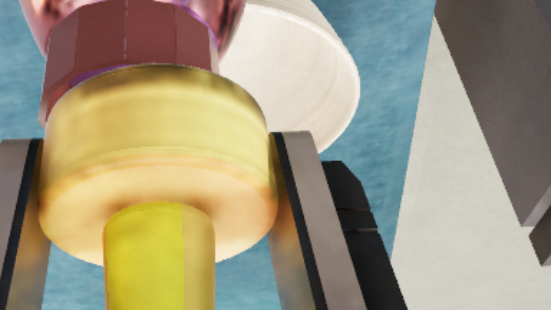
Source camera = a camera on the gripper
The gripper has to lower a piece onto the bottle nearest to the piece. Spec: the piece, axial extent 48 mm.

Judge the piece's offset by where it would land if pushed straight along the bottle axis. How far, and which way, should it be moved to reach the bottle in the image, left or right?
5 mm left
